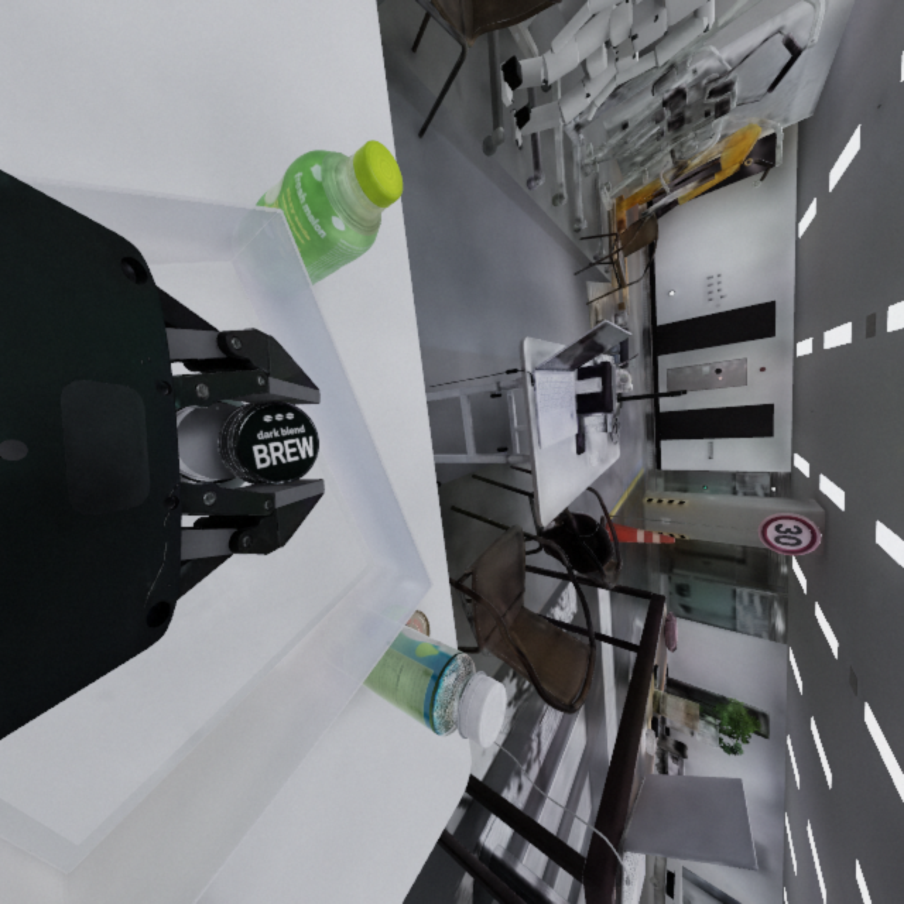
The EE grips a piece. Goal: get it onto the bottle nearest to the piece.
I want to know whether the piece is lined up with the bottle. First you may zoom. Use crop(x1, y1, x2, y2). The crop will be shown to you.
crop(100, 310, 370, 580)
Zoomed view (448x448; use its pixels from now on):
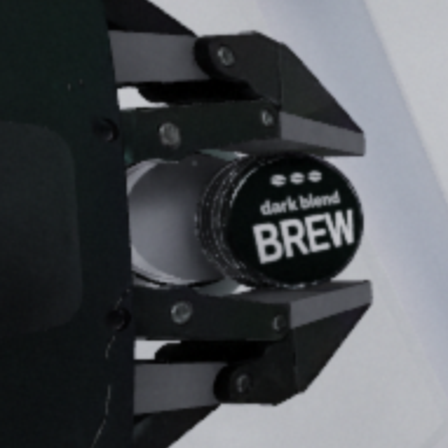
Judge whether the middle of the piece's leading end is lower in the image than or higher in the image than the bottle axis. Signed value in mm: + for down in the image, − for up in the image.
2
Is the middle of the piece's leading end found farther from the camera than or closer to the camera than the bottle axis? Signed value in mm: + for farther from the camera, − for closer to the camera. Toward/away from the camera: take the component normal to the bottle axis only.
15
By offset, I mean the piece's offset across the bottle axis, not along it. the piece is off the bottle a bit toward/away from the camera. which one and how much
away, 15 mm
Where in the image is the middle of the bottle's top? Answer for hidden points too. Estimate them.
(205, 217)
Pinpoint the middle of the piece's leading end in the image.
(271, 221)
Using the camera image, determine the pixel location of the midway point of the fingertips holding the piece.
(326, 220)
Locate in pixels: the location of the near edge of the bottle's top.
(123, 223)
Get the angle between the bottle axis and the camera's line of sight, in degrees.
18 deg
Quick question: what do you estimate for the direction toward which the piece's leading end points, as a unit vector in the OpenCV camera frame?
[-0.81, 0.00, 0.59]
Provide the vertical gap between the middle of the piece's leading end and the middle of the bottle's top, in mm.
3 mm
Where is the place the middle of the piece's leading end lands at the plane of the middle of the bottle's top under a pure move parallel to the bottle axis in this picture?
(266, 222)
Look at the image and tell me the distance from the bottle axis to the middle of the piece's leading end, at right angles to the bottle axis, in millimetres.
15 mm
